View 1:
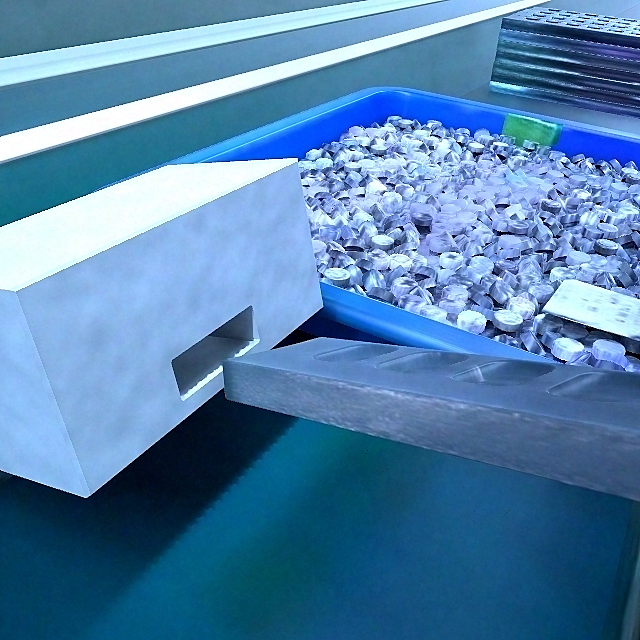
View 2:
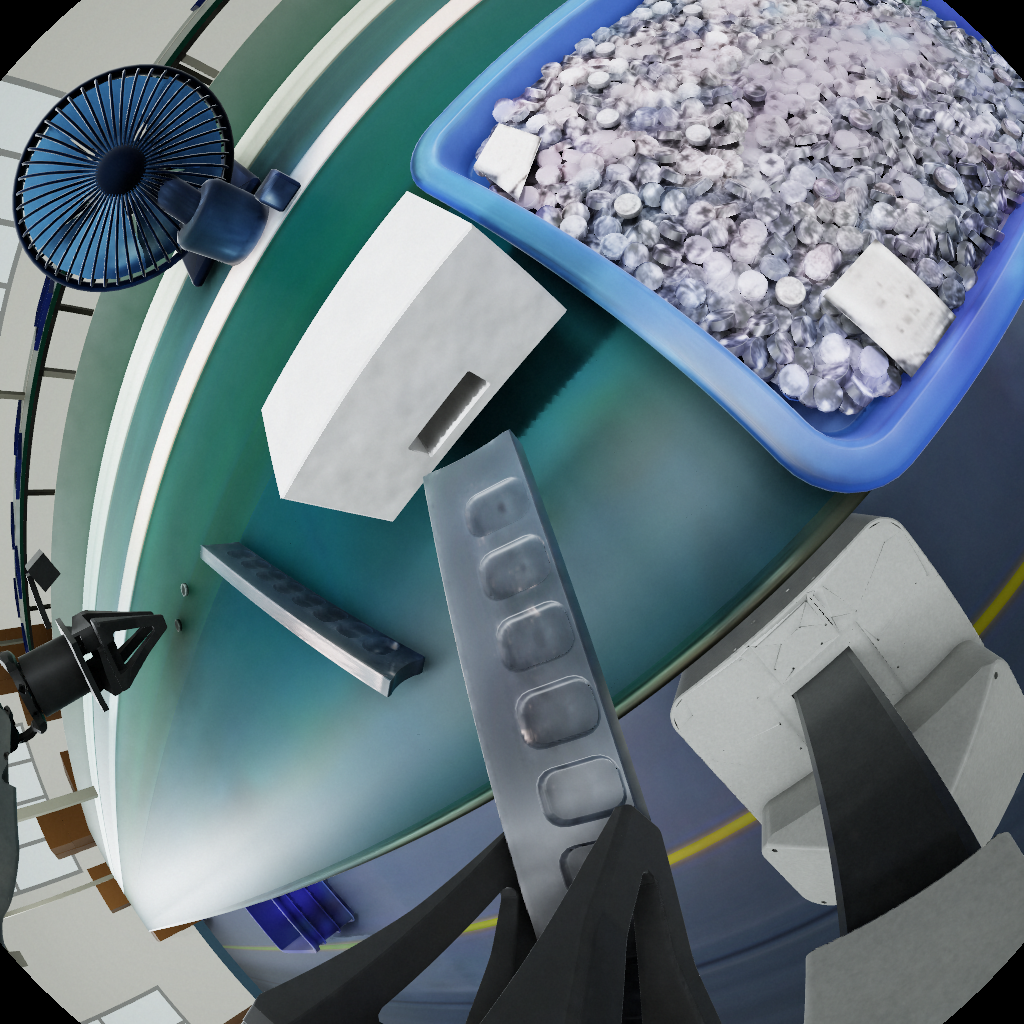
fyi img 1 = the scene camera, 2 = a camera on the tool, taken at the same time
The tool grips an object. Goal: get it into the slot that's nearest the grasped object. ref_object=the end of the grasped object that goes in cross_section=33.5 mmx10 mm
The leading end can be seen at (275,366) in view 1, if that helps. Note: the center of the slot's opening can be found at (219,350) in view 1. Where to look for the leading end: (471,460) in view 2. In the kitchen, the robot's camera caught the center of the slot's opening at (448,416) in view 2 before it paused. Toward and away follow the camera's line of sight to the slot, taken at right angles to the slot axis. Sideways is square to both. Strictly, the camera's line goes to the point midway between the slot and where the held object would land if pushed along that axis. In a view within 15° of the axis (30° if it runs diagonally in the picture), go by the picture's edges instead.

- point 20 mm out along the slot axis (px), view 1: (277,358)
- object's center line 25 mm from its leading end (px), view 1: (344,377)
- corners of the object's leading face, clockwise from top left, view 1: (220,359), (321,336), (323,372), (224,399)
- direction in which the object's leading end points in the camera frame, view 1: [-0.68, -0.06, 0.73]
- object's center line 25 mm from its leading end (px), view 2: (488,522)
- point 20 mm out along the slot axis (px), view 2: (473,450)
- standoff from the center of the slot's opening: 21.1 mm
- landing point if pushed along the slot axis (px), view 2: (445,422)
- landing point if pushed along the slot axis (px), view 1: (213,357)

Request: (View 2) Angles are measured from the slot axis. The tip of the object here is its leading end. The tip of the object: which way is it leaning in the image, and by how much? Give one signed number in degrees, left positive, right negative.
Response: -15°

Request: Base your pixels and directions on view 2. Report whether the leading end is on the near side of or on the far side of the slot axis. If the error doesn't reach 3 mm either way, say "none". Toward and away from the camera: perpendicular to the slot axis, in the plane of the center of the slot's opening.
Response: none

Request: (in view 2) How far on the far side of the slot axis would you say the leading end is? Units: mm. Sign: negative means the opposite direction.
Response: +1.8

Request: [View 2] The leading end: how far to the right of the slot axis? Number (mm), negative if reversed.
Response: -2.3

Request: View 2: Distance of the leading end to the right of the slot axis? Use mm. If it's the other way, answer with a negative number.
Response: -2.3

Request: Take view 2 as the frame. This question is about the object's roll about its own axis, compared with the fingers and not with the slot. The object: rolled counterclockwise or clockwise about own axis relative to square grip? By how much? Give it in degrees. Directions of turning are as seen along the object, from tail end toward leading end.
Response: 16° clockwise

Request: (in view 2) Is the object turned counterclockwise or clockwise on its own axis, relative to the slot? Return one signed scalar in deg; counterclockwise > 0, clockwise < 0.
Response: -15

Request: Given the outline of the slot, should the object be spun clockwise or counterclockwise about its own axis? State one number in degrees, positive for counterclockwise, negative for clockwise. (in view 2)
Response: +15

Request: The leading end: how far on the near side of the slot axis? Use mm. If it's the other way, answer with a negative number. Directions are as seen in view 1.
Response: +1.9
